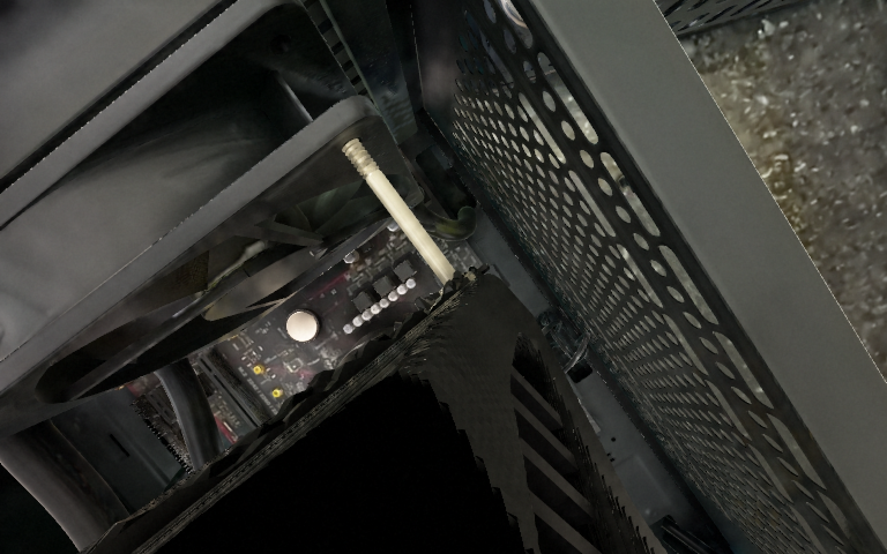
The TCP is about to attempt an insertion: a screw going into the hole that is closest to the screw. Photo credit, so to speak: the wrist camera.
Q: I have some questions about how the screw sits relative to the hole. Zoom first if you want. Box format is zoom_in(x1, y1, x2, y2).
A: zoom_in(280, 90, 470, 280)
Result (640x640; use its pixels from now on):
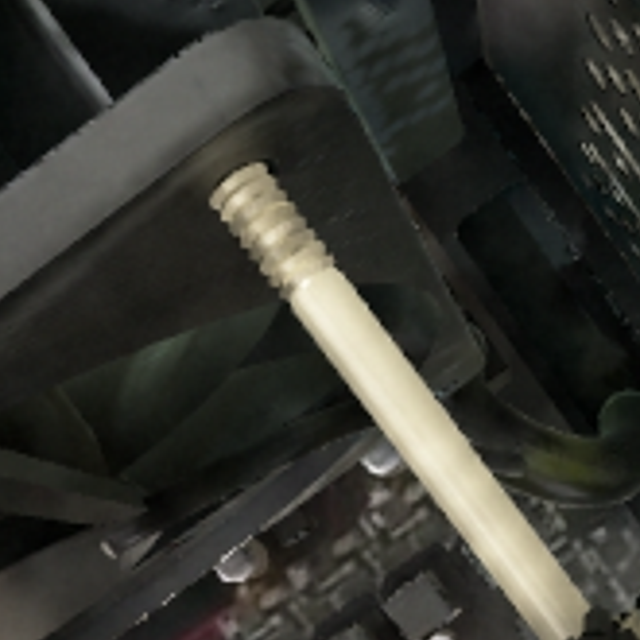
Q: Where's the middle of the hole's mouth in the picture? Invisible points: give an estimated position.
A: (245, 185)
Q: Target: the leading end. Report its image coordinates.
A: (232, 178)
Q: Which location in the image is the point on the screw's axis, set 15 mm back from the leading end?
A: (412, 418)
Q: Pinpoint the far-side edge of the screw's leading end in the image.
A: (240, 188)
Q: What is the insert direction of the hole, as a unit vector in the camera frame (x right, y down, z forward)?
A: [-0.59, -0.80, -0.09]
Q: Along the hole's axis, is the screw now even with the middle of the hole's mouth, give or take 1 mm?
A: yes
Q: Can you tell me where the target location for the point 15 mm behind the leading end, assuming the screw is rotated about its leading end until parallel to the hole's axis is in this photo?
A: (409, 420)
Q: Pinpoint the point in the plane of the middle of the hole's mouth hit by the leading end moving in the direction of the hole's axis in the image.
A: (227, 171)
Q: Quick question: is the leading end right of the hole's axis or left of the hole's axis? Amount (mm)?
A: 0.3 mm left
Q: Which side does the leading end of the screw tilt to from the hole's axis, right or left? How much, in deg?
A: 1° left
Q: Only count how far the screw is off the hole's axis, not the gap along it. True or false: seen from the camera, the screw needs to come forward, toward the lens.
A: False
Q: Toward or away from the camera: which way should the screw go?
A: Away from the camera
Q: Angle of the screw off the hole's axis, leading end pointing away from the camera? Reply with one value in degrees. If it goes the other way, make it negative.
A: -1
